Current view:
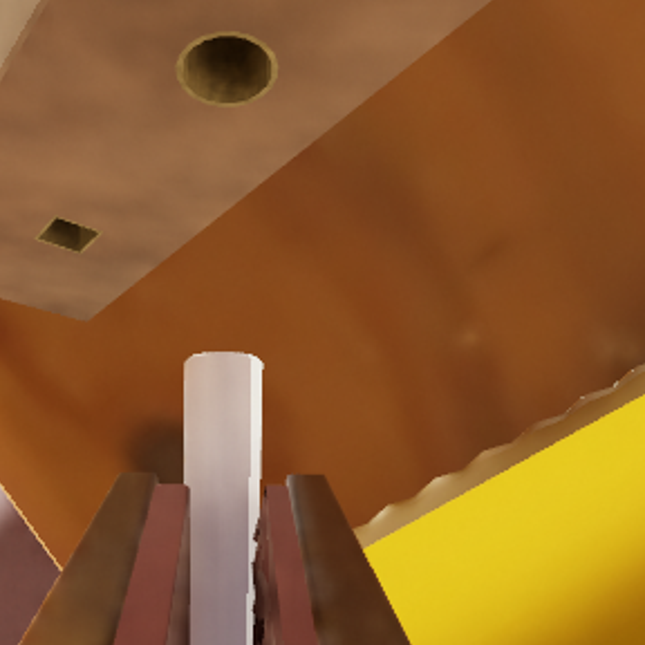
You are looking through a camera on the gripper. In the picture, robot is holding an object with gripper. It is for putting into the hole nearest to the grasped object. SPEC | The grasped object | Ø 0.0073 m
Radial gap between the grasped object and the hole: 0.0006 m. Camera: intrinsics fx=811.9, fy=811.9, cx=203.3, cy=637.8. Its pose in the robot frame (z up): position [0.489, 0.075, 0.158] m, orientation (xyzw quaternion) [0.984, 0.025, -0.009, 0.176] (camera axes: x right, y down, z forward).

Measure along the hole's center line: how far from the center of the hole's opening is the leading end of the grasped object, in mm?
26.4 mm
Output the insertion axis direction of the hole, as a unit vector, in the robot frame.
[-0.05, 0.92, -0.38]
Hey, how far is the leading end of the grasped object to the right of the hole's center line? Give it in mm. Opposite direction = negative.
-0.2
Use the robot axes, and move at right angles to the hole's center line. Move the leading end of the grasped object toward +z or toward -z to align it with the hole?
+z
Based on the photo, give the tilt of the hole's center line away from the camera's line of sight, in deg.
53°
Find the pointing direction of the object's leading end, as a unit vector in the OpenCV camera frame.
[0.01, -0.99, -0.16]
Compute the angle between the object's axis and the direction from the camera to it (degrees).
80°
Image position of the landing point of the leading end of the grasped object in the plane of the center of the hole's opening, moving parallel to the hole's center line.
[224, 84]
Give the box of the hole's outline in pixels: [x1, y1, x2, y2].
[182, 36, 272, 103]
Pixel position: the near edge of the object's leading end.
[223, 351]
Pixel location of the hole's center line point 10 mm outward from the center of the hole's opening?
[226, 176]
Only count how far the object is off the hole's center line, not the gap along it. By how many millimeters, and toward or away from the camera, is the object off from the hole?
1.6 mm away from the camera.
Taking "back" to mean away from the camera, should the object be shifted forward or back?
forward
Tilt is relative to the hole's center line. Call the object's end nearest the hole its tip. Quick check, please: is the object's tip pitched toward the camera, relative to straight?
Yes
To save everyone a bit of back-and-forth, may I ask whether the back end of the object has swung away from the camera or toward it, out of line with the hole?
Away
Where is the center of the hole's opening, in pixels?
[226, 71]
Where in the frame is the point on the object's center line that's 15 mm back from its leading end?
[221, 520]
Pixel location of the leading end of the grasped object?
[223, 358]
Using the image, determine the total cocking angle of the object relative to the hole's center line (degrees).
12°
